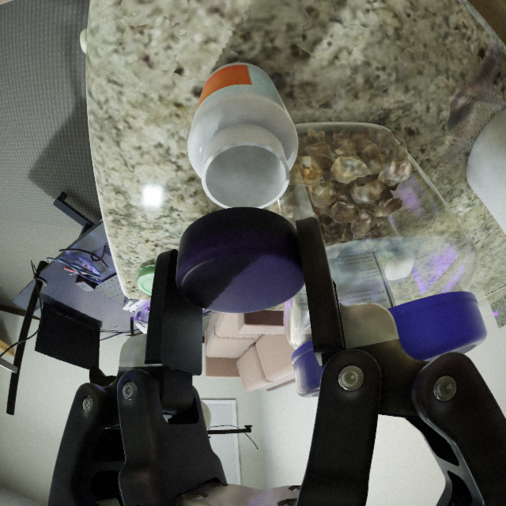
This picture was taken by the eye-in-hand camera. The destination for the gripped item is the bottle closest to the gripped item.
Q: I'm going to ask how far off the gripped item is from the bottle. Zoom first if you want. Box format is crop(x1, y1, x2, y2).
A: crop(120, 100, 330, 310)
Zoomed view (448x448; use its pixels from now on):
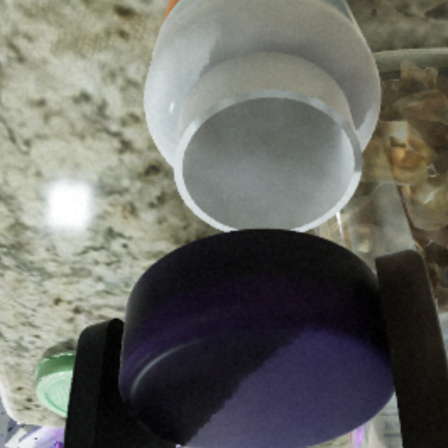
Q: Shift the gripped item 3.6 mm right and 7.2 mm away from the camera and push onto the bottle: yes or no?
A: No. That move goes the wrong way. Shift the gripped item 3.6 mm right and 7.2 mm toward the camera. Then push it straight on.
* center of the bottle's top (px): (268, 171)
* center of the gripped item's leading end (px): (255, 319)
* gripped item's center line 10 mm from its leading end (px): (259, 374)
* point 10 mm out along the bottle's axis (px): (271, 207)
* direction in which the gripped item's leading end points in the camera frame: [-0.09, -0.81, 0.59]
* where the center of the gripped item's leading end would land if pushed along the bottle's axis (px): (250, 202)
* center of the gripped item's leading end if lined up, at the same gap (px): (277, 288)
